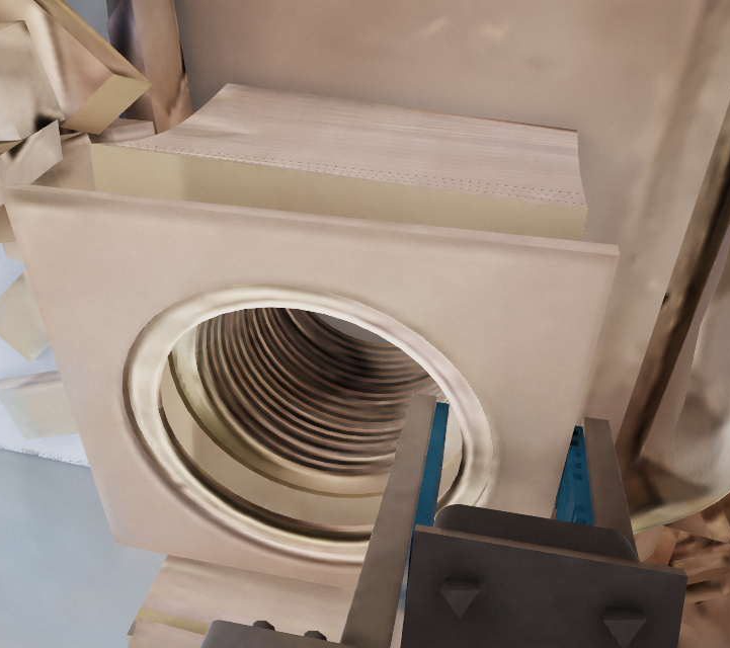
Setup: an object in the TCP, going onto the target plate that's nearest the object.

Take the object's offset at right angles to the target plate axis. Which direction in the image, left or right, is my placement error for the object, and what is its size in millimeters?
Right, 2.1 mm
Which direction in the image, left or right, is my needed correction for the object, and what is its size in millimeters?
Left, 2.1 mm
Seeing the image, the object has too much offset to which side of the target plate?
The right
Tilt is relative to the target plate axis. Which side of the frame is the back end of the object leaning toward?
Right
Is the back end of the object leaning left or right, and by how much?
Right, 2°
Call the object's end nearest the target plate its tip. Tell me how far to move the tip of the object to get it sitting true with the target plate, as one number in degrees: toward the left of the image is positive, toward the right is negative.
-2°
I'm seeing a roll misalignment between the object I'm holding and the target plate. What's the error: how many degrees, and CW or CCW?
2° CCW
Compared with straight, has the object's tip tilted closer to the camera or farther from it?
Closer to the camera.
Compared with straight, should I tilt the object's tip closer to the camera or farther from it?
Farther from the camera.
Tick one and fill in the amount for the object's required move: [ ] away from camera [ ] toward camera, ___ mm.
Away from camera, 7.7 mm
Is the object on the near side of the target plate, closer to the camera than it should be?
Yes
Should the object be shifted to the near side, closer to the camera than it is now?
No
